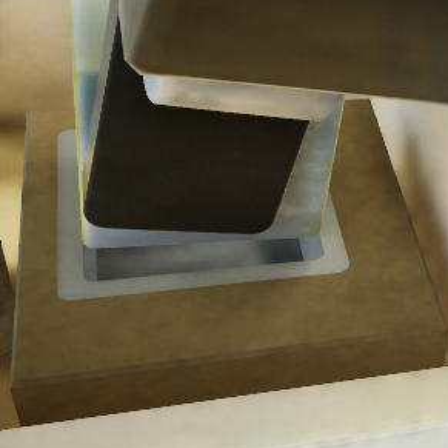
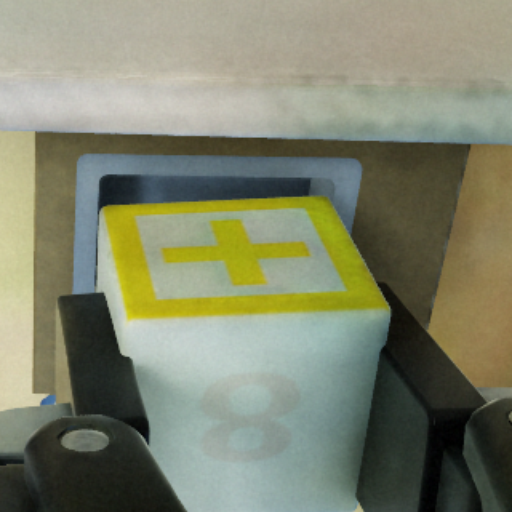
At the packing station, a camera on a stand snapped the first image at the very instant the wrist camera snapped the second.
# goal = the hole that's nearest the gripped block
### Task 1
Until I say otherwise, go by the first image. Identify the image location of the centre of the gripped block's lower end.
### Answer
[196, 167]
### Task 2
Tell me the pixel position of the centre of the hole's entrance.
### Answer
[199, 198]
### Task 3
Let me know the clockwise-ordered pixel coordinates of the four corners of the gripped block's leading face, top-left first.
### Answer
[76, 97], [290, 99], [321, 240], [80, 252]
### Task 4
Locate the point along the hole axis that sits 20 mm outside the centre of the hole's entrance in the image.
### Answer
[190, 81]
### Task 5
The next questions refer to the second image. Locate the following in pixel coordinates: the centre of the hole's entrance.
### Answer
[206, 274]
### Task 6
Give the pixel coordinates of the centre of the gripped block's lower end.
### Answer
[205, 296]
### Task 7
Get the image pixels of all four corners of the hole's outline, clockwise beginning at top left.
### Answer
[99, 172], [337, 178], [305, 367], [91, 358]
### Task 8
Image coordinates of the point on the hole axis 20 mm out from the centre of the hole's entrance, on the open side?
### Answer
[214, 363]
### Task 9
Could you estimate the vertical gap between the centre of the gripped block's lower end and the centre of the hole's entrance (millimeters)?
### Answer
5
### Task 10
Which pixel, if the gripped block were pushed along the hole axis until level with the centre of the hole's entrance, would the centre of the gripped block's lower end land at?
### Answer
[203, 274]
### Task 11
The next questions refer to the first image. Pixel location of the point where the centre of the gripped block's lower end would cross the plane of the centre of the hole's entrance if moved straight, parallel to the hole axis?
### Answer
[199, 196]
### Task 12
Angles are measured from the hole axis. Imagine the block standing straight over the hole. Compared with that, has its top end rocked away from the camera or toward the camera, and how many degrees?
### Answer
Toward the camera, 7 degrees.
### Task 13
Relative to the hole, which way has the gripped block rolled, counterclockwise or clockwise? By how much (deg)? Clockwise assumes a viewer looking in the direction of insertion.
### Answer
1° counterclockwise
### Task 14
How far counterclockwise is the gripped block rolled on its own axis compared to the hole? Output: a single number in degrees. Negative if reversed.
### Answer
1
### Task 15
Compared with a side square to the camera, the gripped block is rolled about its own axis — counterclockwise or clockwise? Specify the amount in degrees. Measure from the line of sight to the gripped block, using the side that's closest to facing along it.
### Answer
6° counterclockwise
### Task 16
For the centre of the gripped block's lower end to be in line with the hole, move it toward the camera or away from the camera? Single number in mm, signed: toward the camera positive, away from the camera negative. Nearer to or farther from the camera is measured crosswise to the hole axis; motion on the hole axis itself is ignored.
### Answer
0
